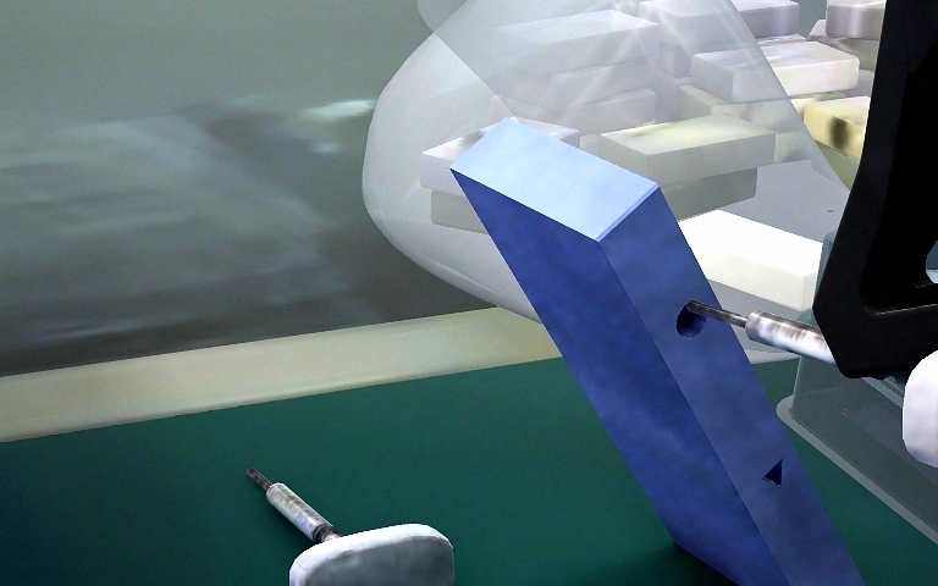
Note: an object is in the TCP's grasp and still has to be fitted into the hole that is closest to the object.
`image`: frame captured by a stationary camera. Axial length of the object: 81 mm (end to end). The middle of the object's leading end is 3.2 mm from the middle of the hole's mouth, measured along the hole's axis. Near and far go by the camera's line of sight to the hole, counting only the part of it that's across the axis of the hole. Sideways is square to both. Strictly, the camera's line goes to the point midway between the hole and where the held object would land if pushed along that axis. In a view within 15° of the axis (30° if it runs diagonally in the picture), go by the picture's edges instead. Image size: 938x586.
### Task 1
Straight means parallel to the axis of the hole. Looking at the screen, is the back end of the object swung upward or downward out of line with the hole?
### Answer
upward
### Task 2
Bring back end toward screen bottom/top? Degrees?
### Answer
Toward screen bottom, 7°
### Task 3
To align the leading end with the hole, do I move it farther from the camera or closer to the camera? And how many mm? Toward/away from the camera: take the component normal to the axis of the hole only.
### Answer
5 mm farther
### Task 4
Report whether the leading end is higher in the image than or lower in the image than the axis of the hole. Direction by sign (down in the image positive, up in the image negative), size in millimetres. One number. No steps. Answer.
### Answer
-2
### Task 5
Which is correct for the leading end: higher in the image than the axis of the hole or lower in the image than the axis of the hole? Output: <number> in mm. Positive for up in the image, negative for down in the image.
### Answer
2
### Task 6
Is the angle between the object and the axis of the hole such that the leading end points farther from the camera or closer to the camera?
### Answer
farther
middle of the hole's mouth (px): x=691, y=319
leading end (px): x=690, y=305
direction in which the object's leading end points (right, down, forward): [-0.54, -0.19, 0.82]
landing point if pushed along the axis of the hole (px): x=679, y=300
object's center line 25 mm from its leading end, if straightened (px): x=778, y=350
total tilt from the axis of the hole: 8 degrees
